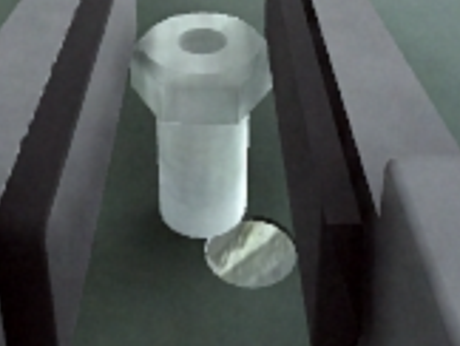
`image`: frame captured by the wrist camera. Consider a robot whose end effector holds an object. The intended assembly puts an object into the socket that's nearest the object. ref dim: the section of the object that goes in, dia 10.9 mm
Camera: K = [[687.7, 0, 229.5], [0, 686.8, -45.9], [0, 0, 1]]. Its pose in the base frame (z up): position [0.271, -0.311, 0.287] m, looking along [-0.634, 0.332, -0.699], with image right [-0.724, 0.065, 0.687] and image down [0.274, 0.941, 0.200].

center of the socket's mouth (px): (251, 249)
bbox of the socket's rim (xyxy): [205, 215, 297, 288]
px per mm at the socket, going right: 8.1
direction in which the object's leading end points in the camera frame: [-0.01, 0.92, 0.40]
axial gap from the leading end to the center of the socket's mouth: 2 mm
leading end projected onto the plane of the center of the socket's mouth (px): (203, 219)
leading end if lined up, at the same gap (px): (251, 238)

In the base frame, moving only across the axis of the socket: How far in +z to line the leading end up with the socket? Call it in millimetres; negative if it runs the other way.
8

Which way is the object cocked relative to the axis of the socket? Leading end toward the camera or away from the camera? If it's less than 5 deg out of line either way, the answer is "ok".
ok

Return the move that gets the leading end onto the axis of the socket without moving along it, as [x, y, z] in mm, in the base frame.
[-1.0, 0.8, 7.7]

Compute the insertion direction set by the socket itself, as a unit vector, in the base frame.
[0.00, 1.00, -0.10]

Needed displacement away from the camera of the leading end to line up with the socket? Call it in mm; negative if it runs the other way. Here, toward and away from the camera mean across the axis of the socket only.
-5

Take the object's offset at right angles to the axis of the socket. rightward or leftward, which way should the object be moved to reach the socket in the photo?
rightward

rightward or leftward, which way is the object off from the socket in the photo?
leftward

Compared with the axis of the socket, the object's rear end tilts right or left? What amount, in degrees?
right, 1 deg
